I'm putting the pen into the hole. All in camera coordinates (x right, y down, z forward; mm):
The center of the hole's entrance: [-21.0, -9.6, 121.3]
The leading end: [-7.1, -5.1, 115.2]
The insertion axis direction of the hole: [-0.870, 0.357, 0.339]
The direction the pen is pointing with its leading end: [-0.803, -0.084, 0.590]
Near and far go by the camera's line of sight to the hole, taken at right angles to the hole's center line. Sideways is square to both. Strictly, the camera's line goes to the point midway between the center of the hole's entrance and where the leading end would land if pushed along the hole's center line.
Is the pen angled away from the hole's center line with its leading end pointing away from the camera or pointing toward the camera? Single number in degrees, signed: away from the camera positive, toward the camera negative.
22
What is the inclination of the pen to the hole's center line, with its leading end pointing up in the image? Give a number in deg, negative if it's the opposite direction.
20
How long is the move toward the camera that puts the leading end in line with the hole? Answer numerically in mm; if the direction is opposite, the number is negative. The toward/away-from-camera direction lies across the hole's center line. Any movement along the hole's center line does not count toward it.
-3
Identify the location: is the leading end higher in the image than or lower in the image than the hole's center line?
lower
